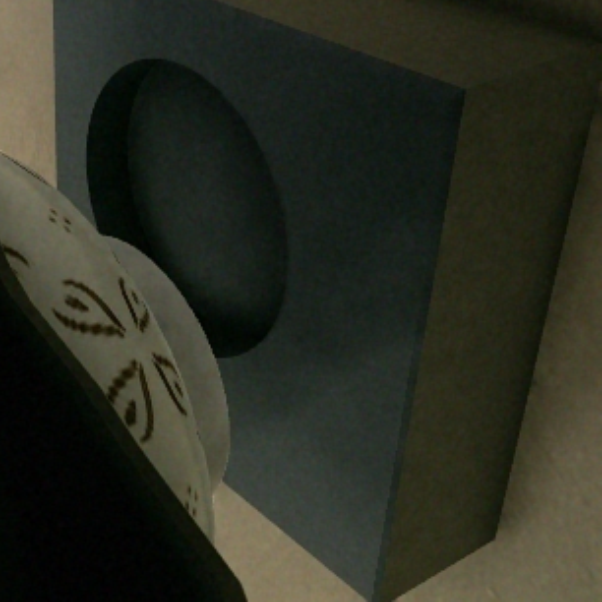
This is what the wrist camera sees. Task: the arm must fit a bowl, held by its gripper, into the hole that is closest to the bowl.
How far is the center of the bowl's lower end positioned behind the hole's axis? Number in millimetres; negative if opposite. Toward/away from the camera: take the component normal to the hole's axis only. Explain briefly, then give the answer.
Leading end at [136, 370], hole at [176, 211]
Gap along the axis ≈ 30.8 mm
Pushed straight in, it lands at [272, 312]
Its miss has a component of 50.3 px toward the viewer
Scale that way ≈ 3.2 px/mm
Offset = 50.3 / 3.2 = 15.7 mm
Answer: -15.7
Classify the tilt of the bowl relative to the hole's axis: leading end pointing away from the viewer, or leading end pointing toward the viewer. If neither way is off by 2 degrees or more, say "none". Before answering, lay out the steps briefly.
If it were straight, the bowl would be seen about 60° from end-on
It's seen about 60° from end-on
Its rear end leans 60 - 60 = 0°
Answer: none
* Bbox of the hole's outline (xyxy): [86, 58, 287, 357]
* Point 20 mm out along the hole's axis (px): [93, 241]
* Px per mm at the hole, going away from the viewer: 3.0
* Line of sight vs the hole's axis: 55 degrees
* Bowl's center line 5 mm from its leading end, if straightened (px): [112, 380]
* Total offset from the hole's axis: 28.9 mm
